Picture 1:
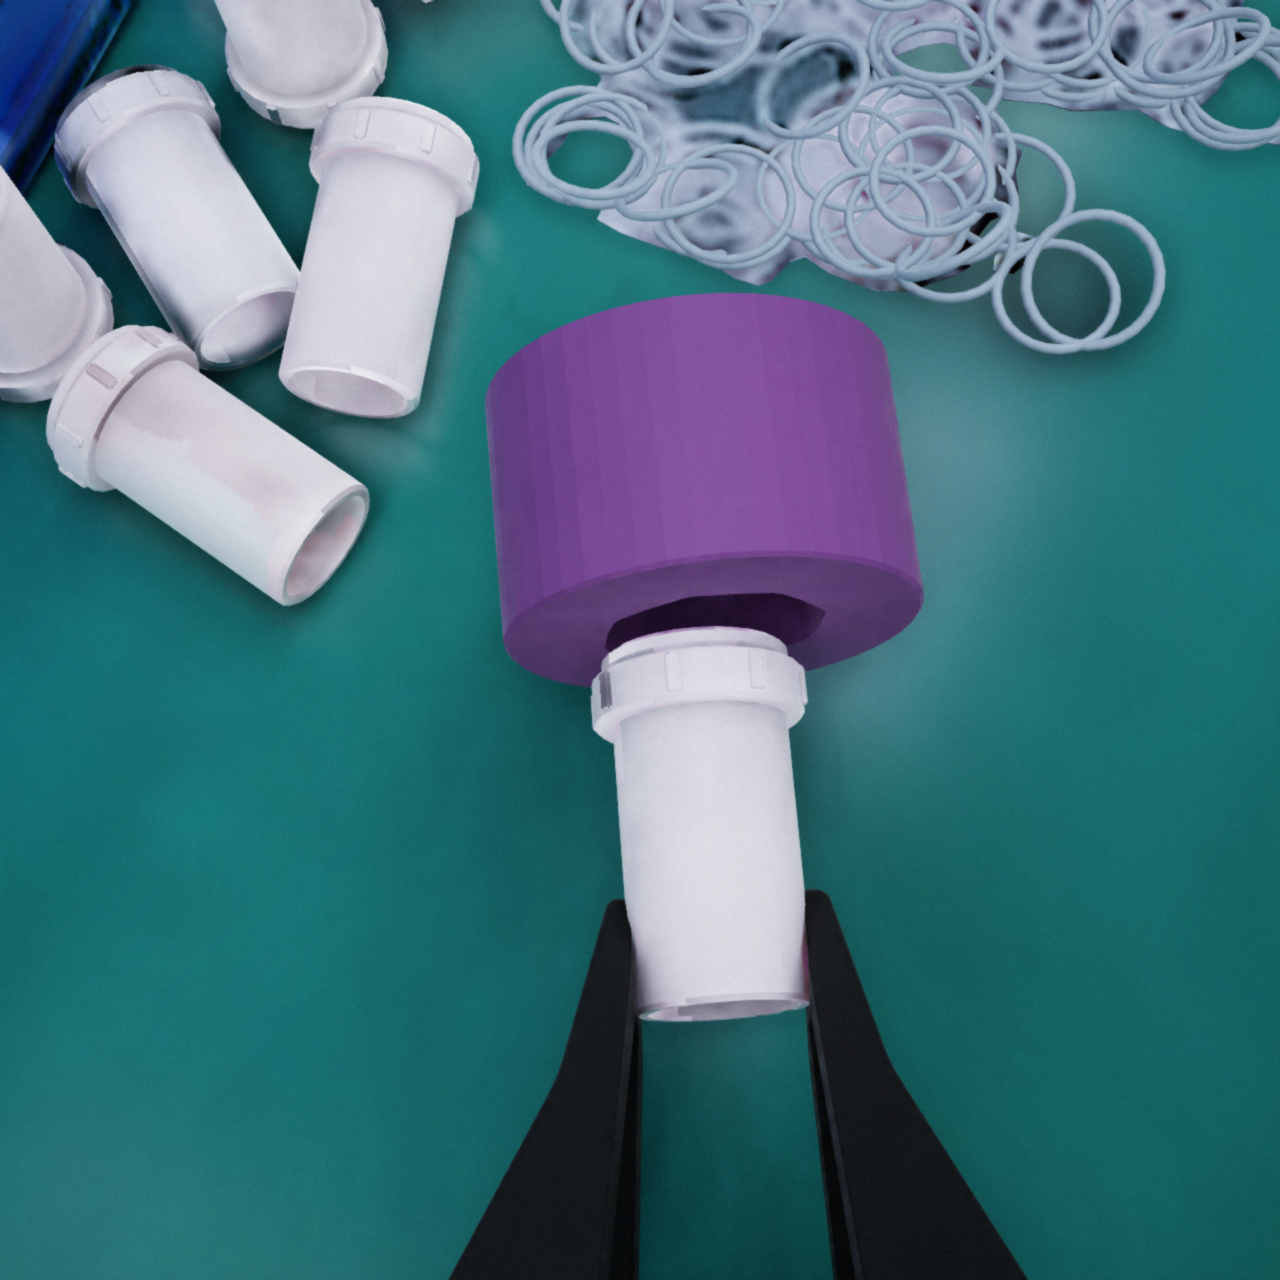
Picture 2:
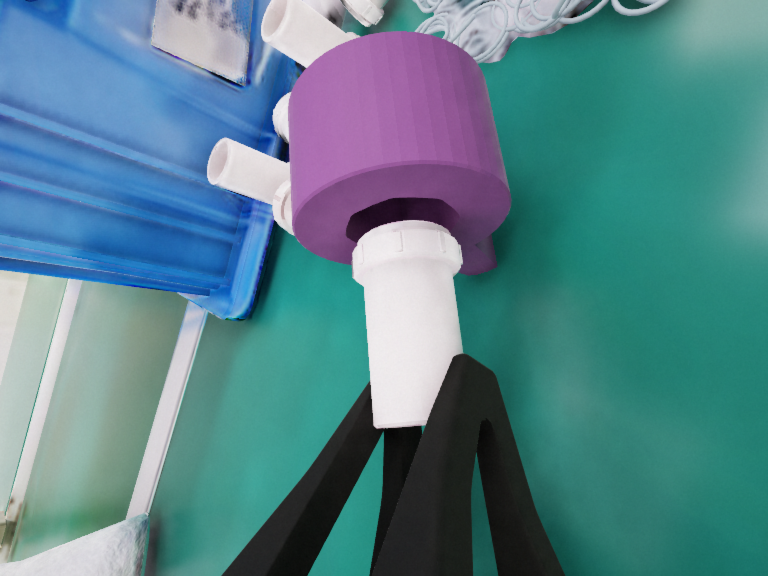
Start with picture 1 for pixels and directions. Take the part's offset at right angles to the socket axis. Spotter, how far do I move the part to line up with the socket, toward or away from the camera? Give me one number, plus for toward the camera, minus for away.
+4 mm
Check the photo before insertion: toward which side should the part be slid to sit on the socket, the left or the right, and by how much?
The right, 3 mm
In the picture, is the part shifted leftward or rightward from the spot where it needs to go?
It's shifted leftward.
